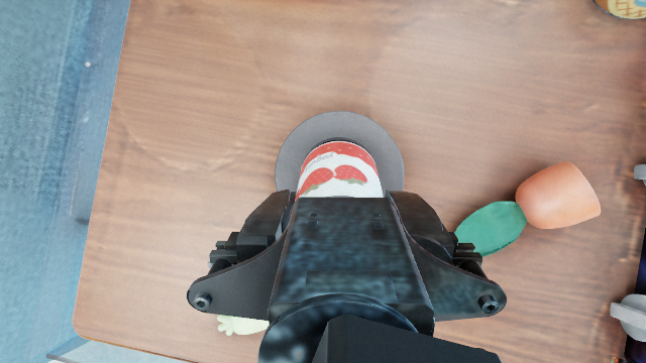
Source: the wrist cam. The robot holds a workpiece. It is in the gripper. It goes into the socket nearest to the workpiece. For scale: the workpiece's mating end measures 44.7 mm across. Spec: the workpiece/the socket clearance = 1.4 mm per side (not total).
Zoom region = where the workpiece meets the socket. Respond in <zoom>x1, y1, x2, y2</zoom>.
<zoom>250, 90, 420, 260</zoom>
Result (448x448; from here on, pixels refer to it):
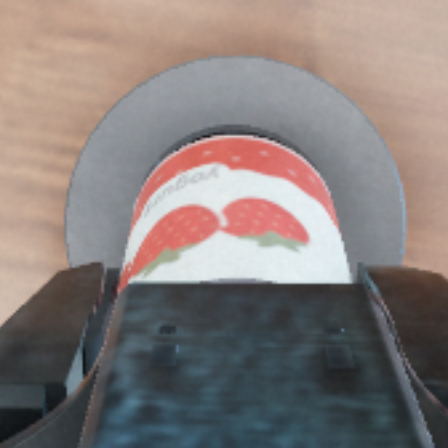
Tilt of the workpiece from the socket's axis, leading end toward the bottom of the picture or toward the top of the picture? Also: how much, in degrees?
Up, 29°
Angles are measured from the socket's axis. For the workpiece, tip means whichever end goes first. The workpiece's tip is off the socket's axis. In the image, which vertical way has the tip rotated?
Up
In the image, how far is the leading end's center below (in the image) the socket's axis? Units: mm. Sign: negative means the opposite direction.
0.1
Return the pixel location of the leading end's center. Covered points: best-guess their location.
(233, 225)
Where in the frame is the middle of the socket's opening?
(233, 225)
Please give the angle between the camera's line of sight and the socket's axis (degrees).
1°
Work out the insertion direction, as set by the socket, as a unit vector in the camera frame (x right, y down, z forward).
[0.06, -0.01, 1.00]
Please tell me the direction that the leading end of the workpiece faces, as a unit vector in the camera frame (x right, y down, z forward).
[0.03, -0.49, 0.87]
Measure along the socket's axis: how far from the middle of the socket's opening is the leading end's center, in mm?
Unclear when looking along the axis: about 0 to 17 mm. A side view would help.
